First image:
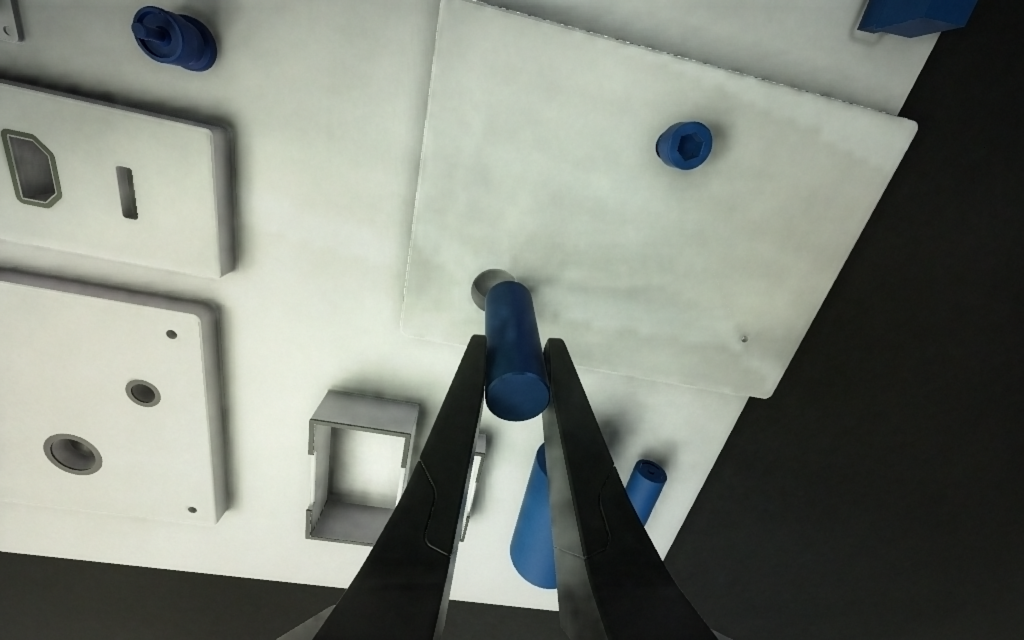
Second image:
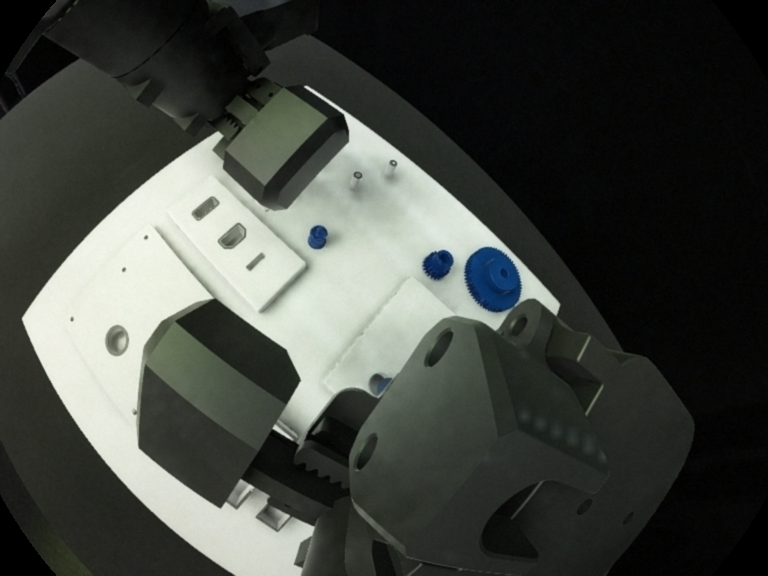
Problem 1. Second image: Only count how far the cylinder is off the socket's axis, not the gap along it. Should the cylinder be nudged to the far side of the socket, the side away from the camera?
No

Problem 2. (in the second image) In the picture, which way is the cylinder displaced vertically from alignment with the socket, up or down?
Down

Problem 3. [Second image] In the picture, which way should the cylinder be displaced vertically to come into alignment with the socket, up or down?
Up

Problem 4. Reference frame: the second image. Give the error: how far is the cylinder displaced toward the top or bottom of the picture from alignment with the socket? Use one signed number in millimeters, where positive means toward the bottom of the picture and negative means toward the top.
+3 mm

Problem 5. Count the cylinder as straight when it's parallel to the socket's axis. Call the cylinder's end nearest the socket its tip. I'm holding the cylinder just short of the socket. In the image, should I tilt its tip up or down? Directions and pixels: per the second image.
Down

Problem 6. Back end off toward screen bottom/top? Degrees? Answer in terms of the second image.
Toward screen bottom, 7.1°
